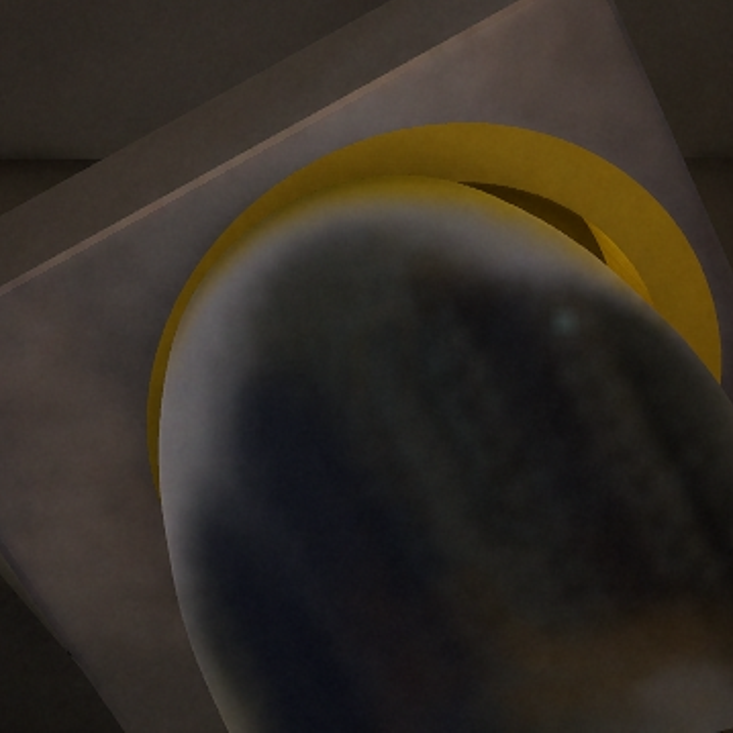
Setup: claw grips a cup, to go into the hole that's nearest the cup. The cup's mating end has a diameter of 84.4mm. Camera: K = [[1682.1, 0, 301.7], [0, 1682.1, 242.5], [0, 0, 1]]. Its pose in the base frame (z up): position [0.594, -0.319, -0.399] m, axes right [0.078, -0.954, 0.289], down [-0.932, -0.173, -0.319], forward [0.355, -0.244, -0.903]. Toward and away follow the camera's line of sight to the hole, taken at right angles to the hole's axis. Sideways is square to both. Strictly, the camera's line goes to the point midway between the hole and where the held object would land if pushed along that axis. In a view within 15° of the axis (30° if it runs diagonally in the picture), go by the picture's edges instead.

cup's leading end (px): x=384, y=386
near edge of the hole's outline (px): x=332, y=217
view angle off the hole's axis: 29 deg
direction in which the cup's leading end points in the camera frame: [-0.17, -0.32, 0.93]
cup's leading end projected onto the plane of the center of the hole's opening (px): x=382, y=381
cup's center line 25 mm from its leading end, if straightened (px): x=419, y=448

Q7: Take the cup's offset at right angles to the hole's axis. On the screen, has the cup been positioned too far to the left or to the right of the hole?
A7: It has been positioned too far to the left.

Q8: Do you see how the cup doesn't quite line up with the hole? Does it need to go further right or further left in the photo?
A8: It needs to go further right.

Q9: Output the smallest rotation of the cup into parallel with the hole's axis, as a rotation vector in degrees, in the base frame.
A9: [1, 0, 0]

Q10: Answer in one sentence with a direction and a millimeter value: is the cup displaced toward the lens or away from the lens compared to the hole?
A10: It is displaced 10.7 mm toward the lens.

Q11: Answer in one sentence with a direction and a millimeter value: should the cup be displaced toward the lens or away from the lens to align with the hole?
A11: It should be displaced 10.7 mm away from the lens.

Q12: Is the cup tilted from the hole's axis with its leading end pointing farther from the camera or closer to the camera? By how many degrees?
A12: 1 deg farther

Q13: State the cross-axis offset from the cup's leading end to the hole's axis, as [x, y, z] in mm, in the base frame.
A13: [-2.5, -12.2, -2.0]
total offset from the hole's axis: 12.6 mm
